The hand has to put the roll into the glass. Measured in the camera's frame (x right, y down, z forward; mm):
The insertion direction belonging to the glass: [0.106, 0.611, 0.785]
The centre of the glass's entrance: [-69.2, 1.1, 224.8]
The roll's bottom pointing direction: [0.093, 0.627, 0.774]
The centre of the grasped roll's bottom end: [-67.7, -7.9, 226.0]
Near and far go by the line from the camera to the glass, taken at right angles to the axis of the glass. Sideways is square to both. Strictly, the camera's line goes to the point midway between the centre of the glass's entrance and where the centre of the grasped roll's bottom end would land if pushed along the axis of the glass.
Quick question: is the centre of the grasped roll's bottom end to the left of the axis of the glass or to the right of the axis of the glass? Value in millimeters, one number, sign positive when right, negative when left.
6
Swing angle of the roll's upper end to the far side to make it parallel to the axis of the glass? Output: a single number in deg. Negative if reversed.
-1
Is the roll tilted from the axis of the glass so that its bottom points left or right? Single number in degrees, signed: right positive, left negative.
-1
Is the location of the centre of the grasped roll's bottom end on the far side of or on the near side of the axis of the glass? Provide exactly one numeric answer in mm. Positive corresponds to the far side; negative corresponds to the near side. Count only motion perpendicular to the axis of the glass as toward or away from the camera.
6
